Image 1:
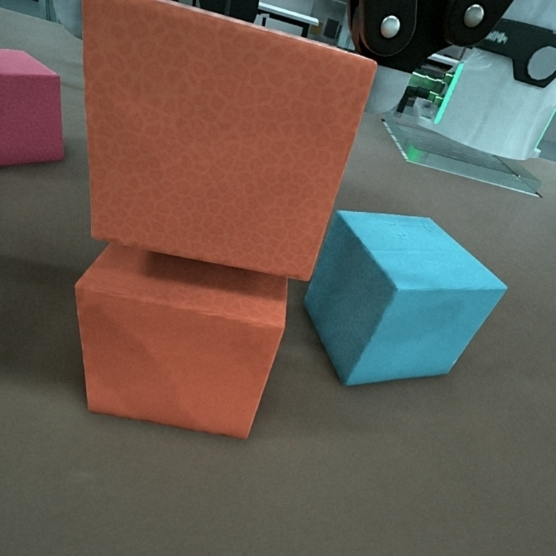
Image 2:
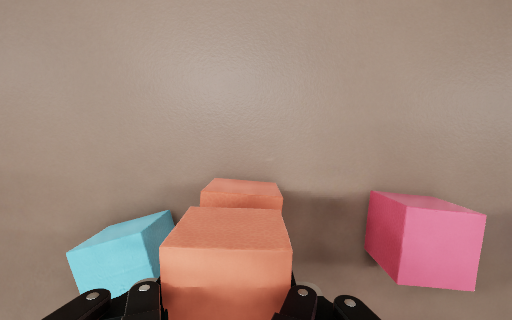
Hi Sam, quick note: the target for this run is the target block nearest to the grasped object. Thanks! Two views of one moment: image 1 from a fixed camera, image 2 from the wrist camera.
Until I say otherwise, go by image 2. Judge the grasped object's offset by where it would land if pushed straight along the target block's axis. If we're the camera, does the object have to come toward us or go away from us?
toward us

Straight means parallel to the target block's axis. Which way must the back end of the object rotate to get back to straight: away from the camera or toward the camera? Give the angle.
Toward the camera, 3°

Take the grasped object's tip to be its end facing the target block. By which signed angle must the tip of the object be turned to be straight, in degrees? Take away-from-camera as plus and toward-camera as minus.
+3°

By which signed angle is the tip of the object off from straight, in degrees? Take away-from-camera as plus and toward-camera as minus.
-3°

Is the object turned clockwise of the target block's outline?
No.
